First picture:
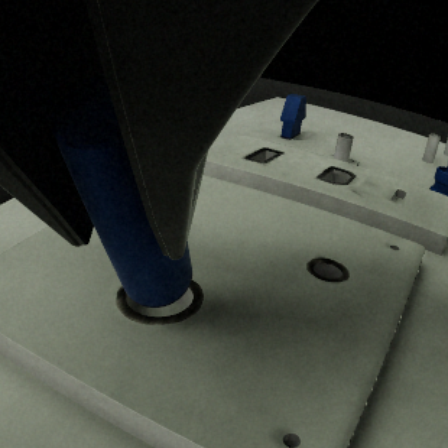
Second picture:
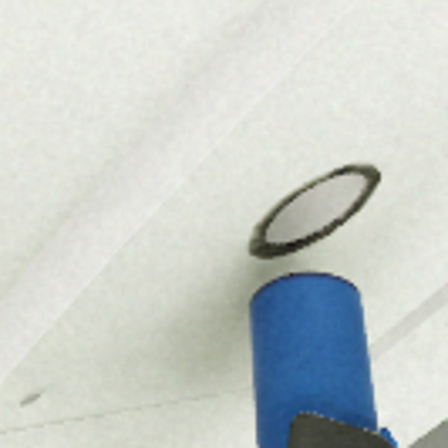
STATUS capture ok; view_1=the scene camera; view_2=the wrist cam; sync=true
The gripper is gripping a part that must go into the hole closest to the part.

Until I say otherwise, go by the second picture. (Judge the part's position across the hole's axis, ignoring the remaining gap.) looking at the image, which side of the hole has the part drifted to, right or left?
left
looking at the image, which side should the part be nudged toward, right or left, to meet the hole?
right
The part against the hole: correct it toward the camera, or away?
away
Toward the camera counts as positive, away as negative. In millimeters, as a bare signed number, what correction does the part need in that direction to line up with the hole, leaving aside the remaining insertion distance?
-4
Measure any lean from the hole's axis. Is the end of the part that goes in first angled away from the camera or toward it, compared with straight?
away
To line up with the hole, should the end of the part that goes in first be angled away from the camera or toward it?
toward
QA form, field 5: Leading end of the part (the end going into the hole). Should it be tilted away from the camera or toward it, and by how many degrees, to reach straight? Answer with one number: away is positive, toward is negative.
-20°
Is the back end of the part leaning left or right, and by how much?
Left, 21°
